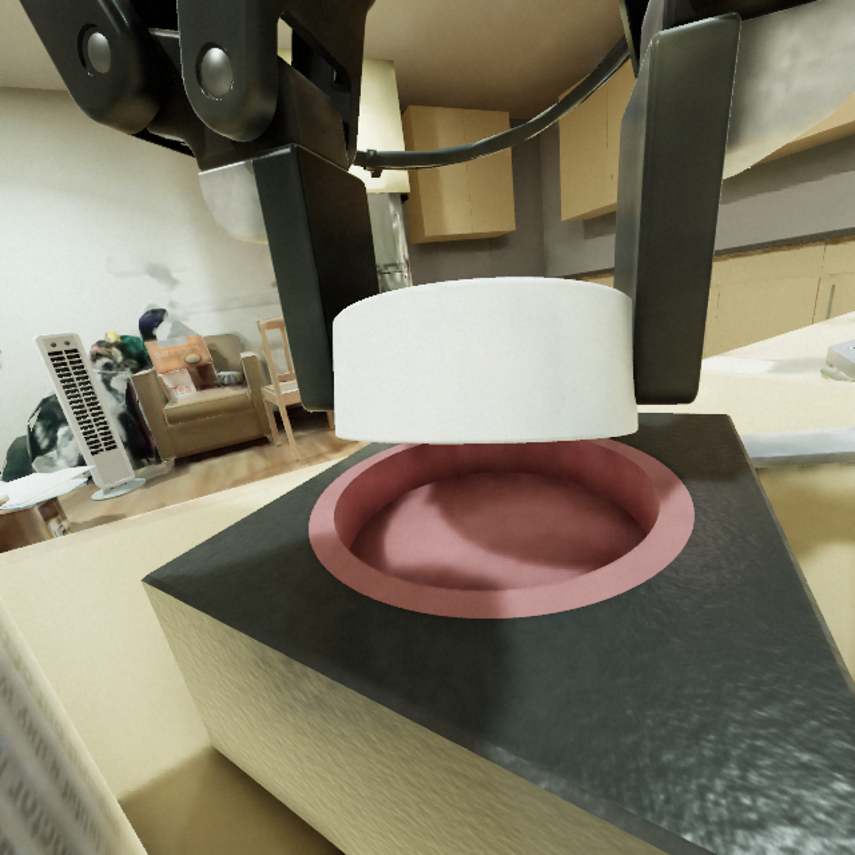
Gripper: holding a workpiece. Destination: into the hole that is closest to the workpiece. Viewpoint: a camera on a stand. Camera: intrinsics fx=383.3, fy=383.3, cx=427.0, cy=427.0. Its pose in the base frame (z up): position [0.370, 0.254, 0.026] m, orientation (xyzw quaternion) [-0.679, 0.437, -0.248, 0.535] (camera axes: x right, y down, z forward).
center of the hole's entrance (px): [484, 482]
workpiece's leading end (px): [478, 431]
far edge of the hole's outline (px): [480, 433]
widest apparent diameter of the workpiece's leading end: 301 px
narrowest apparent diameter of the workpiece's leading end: 19 px
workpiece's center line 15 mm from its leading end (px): [476, 335]
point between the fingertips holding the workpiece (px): [482, 402]
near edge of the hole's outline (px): [495, 590]
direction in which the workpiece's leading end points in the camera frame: [0.03, 1.00, 0.05]
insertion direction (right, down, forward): [0.13, 0.94, 0.30]
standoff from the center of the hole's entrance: 9 mm
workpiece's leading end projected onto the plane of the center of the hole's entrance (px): [483, 484]
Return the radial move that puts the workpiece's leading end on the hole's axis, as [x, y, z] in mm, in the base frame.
[0.5, 0.0, 0.0]
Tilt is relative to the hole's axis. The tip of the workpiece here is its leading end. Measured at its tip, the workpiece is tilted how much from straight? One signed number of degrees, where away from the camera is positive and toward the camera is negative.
-16°
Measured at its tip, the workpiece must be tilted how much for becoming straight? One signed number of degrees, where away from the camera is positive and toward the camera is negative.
+16°
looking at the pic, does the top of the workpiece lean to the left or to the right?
right
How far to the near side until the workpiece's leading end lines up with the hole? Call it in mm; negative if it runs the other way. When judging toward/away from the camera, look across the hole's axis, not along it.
0
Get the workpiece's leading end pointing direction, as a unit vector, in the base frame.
[-0.28, -0.04, -0.96]
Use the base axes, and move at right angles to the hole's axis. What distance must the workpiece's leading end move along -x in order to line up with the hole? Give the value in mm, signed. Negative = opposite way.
-1
